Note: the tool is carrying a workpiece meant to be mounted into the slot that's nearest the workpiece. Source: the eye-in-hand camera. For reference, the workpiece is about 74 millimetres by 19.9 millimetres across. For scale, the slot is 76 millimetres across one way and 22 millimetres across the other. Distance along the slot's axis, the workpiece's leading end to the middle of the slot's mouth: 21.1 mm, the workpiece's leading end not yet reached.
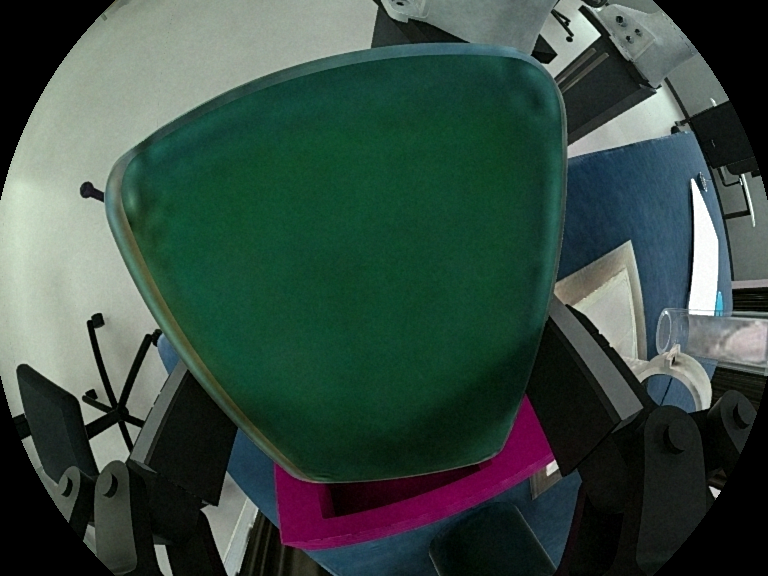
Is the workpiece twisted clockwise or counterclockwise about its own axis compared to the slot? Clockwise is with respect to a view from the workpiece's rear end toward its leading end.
Clockwise
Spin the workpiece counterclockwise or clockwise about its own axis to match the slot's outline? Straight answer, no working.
Counterclockwise
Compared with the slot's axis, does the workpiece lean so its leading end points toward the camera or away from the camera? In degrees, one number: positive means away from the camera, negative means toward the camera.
-0.8
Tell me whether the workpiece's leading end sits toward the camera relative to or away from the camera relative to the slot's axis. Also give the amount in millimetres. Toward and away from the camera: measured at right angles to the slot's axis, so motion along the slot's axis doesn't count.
Away, 2.2 mm
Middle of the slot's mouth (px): [402, 476]
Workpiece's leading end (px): [395, 455]
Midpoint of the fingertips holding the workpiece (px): [362, 344]
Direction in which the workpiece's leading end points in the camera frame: [0.16, 0.84, 0.52]
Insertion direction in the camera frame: [0.15, 0.84, 0.53]
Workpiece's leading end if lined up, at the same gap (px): [397, 460]
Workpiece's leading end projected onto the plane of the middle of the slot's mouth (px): [401, 472]
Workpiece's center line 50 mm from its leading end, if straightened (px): [370, 374]
